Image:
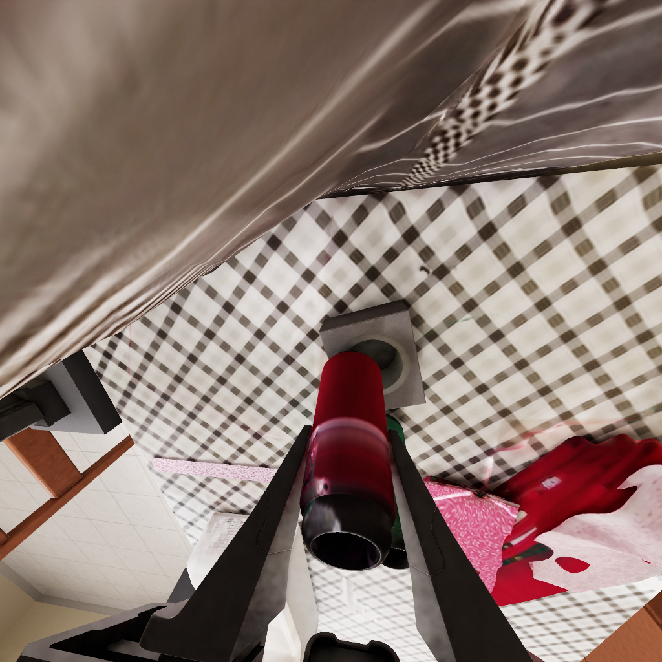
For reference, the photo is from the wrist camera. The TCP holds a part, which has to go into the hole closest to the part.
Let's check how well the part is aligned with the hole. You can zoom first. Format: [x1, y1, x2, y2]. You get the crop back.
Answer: [240, 300, 530, 590]
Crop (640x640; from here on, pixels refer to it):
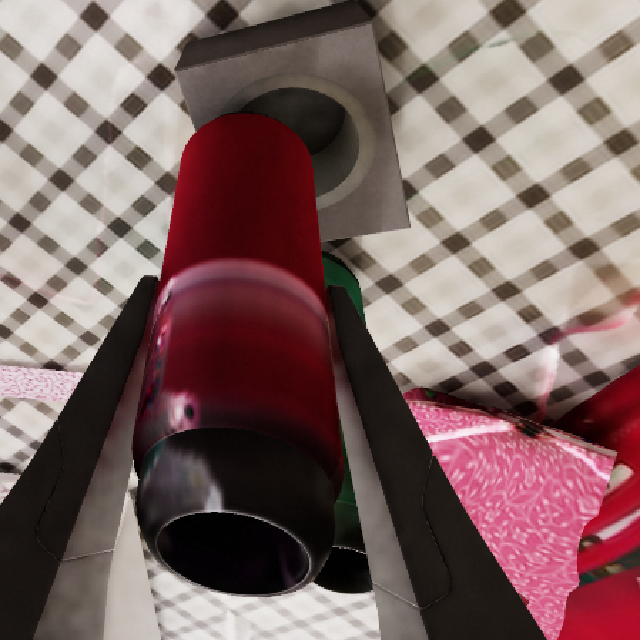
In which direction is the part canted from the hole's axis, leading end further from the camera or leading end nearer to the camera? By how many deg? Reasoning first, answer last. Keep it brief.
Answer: If it were straight, the part would be seen about 33° from end-on
It's seen about 33° from end-on
Its back end leans 33 - 33 = 0°
Final answer: 0 degrees
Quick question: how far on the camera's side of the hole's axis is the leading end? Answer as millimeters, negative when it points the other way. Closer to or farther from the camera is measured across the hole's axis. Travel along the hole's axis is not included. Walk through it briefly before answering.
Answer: Leading end at [245, 160], hole at [291, 147]
Gap along the axis ≈ 4.0 mm
Pushed straight in, it lands at [246, 154]
Its miss has a component of 6.8 px further from the camera
Scale that way ≈ 2.16 px/mm
Offset = 6.8 / 2.16 = 3.1 mm
Final answer: -3.1
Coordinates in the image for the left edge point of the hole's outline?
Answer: [226, 148]
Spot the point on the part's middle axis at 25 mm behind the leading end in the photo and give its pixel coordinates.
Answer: [244, 200]
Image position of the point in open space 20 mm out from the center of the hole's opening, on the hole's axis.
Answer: [295, 176]
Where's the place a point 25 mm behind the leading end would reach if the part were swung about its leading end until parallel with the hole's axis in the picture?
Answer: [244, 199]
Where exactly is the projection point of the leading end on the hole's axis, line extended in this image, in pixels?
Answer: [292, 152]
